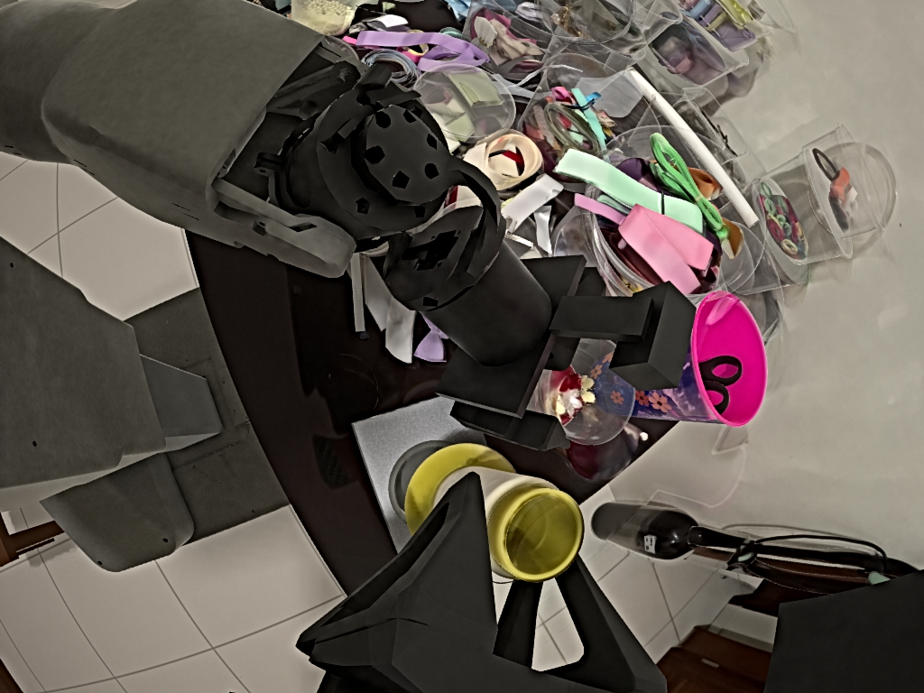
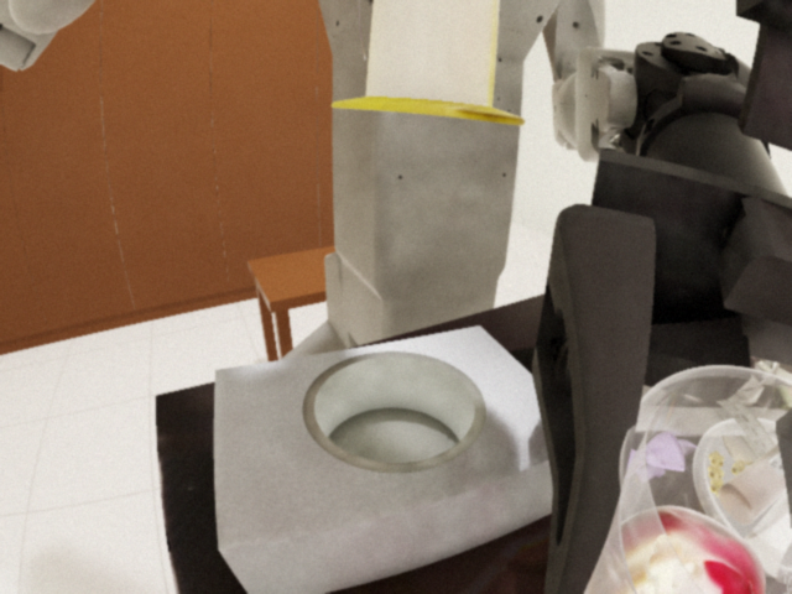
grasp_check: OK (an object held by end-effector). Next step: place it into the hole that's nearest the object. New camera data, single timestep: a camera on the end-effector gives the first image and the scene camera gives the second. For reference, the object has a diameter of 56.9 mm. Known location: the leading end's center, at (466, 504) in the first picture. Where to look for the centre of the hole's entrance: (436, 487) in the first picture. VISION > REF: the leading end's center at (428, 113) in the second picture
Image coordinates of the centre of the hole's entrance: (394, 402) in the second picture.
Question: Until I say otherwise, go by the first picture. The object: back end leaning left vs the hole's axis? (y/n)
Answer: no
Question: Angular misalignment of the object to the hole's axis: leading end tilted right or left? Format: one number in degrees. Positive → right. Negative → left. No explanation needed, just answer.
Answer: -2
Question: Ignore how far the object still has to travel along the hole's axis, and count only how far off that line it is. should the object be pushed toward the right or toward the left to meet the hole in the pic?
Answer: toward the right
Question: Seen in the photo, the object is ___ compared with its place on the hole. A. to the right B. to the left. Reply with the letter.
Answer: B
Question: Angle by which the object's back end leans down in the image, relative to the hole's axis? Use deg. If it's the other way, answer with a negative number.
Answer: -3
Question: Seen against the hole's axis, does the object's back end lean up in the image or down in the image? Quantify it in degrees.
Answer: up, 3°
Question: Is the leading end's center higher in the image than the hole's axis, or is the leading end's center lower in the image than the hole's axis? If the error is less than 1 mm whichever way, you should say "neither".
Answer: higher
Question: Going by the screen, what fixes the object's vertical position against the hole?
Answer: Bring it lower
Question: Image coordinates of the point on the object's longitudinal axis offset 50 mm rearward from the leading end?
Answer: (515, 524)
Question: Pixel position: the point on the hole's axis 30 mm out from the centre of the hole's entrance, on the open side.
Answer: (448, 495)
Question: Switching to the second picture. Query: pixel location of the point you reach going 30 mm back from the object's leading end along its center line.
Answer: (436, 17)
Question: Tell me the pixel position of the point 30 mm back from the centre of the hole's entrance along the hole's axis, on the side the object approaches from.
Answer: (396, 331)
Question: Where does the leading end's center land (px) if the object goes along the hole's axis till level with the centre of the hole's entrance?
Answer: (414, 384)
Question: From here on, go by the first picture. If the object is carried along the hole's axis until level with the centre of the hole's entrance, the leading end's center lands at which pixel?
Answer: (421, 476)
